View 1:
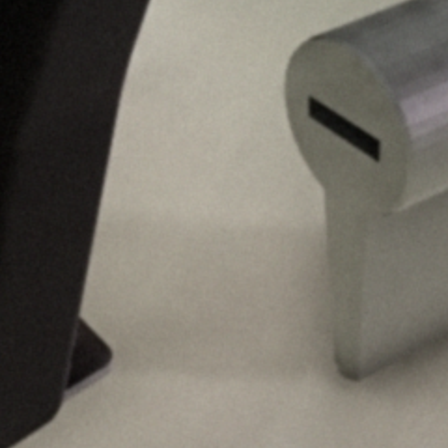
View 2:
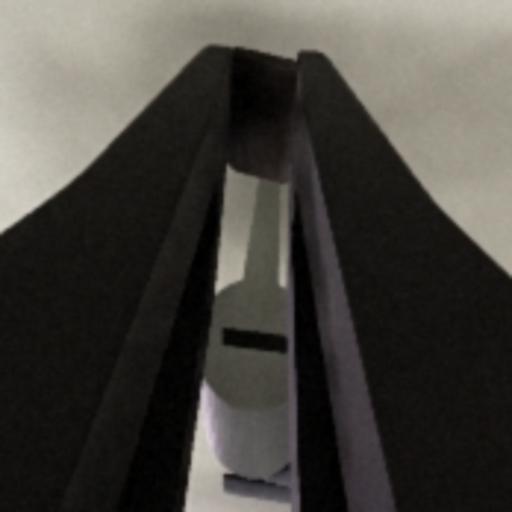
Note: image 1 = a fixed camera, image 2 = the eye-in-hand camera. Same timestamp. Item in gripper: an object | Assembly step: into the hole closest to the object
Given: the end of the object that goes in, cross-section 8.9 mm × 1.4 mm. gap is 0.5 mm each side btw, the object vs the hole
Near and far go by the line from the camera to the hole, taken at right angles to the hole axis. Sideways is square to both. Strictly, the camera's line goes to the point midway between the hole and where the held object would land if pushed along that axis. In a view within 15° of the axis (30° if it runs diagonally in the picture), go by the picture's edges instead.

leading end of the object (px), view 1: (91, 330)
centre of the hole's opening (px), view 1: (343, 128)
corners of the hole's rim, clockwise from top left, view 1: (308, 94), (379, 140), (379, 162), (308, 116)
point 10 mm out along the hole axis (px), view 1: (255, 165)
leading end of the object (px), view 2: (259, 173)
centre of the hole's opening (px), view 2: (255, 340)
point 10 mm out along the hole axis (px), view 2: (255, 311)
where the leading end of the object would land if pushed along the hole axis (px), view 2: (258, 273)
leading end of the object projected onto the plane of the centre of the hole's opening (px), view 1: (346, 215)
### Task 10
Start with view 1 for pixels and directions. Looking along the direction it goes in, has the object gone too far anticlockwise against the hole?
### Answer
No
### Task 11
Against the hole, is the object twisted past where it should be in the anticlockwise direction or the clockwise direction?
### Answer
clockwise
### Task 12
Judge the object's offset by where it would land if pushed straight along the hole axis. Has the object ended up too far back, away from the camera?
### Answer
Yes
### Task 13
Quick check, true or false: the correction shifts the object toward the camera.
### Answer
True
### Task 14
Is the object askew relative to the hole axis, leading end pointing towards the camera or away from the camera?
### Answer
towards
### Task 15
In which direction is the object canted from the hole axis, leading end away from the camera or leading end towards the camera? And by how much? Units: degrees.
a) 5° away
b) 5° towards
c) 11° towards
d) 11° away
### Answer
b
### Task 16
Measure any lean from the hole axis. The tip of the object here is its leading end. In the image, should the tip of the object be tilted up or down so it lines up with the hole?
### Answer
down
